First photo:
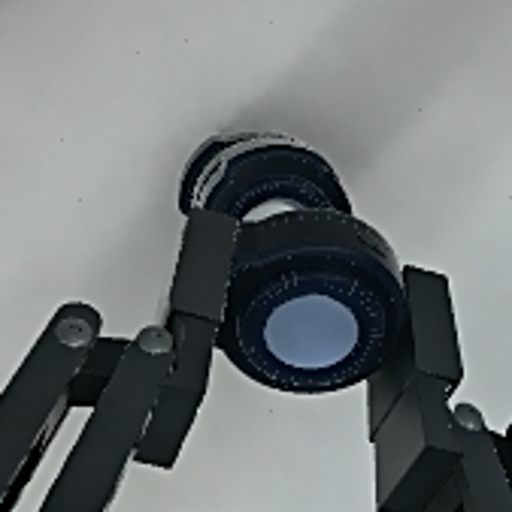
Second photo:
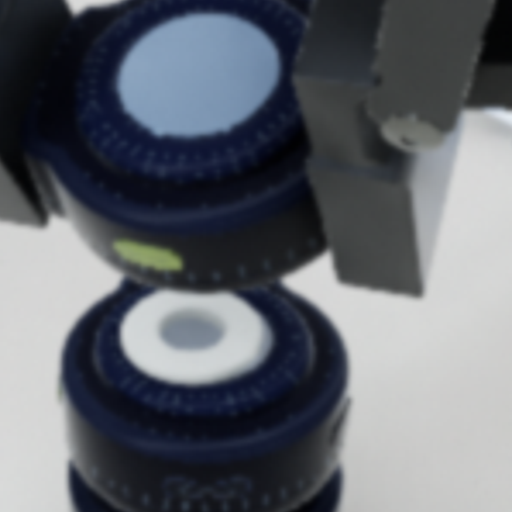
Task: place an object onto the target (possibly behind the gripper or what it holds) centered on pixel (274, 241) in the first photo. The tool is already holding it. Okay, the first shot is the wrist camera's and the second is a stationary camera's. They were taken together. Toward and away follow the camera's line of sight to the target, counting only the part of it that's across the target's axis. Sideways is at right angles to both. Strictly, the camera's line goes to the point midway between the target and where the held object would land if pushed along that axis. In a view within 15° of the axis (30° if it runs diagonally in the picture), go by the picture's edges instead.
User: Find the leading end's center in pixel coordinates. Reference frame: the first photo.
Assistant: (304, 281)
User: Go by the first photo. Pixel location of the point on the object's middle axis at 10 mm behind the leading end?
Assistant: (305, 322)
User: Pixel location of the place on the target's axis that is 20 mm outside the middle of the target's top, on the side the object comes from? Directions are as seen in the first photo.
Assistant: (291, 273)
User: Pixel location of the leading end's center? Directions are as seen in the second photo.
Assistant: (209, 159)
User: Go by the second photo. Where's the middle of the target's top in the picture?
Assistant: (191, 327)
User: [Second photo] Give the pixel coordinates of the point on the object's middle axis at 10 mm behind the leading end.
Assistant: (191, 88)
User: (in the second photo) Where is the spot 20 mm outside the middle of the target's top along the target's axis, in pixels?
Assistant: (188, 155)
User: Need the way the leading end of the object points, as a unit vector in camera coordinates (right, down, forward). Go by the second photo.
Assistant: [0.22, 0.62, 0.75]
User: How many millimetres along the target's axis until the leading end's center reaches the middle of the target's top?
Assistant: 20 mm
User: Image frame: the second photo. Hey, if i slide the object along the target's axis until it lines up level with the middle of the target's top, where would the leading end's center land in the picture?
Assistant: (211, 335)
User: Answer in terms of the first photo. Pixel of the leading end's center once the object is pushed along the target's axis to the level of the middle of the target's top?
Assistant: (285, 248)
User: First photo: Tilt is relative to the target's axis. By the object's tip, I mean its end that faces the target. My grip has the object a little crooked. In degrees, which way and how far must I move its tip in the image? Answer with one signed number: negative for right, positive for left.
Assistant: 16°
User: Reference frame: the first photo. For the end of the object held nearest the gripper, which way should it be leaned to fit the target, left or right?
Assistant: right
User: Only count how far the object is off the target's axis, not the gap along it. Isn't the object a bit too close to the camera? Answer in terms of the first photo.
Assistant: No
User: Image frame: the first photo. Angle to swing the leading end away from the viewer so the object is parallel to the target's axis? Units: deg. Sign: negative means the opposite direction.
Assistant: 14
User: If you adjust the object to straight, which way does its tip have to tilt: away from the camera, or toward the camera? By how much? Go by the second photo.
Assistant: Toward the camera, 19 degrees
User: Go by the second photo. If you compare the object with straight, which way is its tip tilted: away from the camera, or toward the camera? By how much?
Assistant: Away from the camera, 19 degrees
